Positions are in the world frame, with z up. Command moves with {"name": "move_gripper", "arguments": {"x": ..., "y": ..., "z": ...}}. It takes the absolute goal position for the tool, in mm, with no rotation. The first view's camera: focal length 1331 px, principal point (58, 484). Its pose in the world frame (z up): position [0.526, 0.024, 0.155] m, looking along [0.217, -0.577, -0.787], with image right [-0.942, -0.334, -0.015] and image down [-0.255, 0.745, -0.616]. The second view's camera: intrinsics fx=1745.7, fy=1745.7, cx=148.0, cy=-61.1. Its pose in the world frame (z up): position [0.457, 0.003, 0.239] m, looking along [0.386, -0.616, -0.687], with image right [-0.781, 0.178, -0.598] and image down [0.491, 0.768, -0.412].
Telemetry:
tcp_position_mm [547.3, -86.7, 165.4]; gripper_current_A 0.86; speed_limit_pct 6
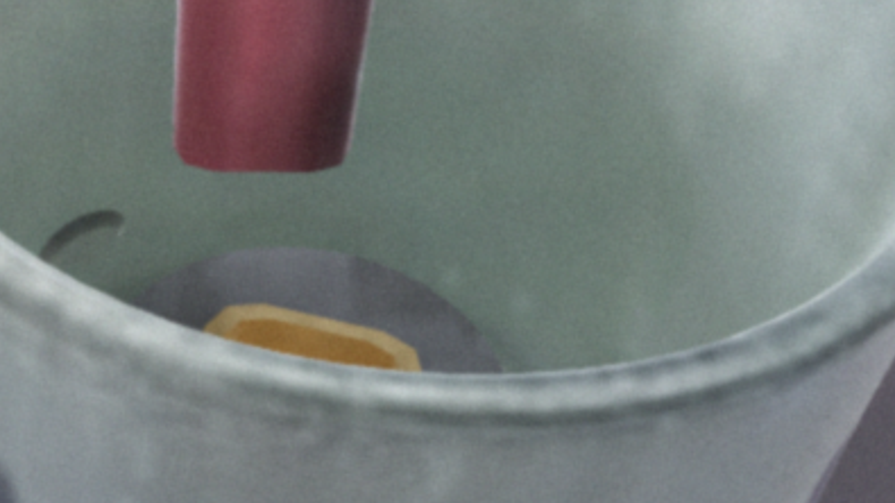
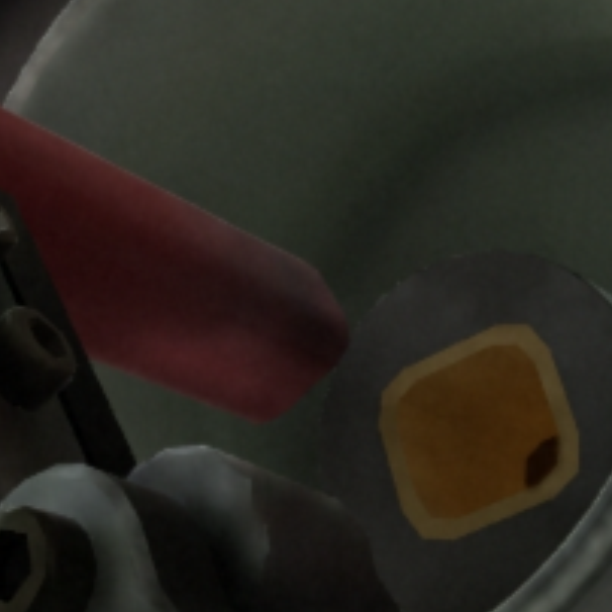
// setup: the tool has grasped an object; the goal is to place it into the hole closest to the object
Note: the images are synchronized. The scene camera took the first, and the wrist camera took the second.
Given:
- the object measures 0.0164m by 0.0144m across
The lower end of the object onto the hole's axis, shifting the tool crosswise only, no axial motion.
{"name": "move_gripper", "arguments": {"x": 538.1, "y": -78.1, "z": 165.4}}

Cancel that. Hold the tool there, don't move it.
{"name": "move_gripper", "arguments": {"x": 547.3, "y": -86.7, "z": 165.4}}
